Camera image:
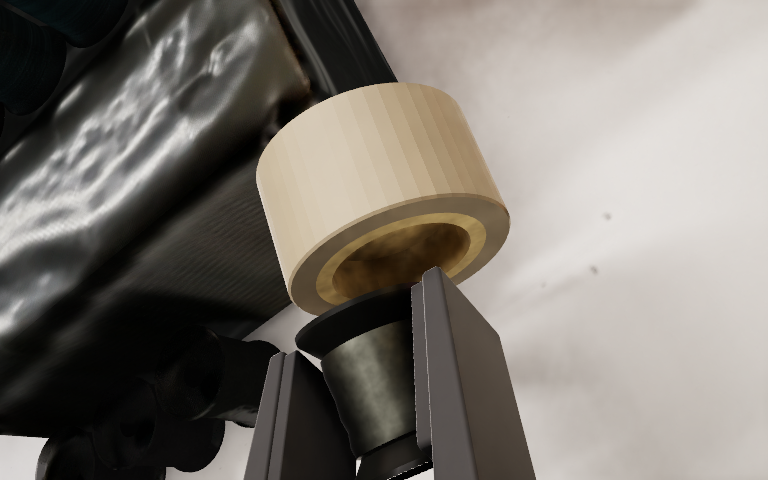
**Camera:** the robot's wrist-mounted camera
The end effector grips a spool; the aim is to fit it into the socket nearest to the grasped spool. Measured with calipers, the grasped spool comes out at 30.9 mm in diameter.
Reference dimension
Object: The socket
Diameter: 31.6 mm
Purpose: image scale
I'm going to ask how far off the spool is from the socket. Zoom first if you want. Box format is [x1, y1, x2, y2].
[130, 50, 560, 480]
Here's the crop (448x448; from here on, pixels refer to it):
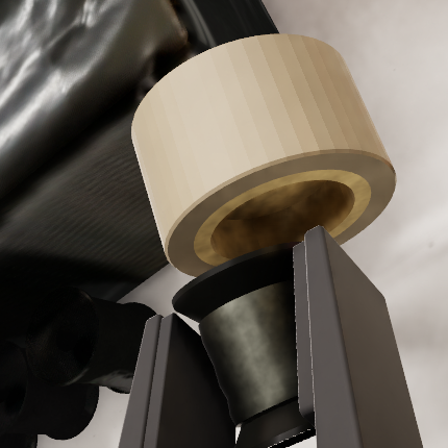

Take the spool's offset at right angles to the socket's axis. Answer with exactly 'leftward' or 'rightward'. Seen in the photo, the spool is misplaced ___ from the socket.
leftward

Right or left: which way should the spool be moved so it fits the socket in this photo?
right

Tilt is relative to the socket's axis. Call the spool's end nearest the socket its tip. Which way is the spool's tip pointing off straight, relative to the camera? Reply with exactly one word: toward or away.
toward

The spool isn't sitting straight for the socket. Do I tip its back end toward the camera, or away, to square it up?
Toward

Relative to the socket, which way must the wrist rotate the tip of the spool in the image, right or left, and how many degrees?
Right, 3 degrees

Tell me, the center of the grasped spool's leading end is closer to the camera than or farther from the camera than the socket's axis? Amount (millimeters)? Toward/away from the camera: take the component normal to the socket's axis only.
1.3 mm farther

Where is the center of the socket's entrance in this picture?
(283, 222)

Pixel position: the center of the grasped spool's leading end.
(242, 276)

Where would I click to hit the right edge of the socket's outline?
(355, 197)

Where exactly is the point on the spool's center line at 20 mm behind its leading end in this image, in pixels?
(279, 367)

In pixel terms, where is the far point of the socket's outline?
(291, 251)

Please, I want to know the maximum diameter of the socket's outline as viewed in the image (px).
152

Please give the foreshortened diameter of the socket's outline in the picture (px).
64

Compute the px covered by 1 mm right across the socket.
4.8

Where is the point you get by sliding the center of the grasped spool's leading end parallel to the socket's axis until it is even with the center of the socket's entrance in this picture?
(232, 243)

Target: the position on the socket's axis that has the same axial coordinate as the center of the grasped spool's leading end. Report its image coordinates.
(295, 255)
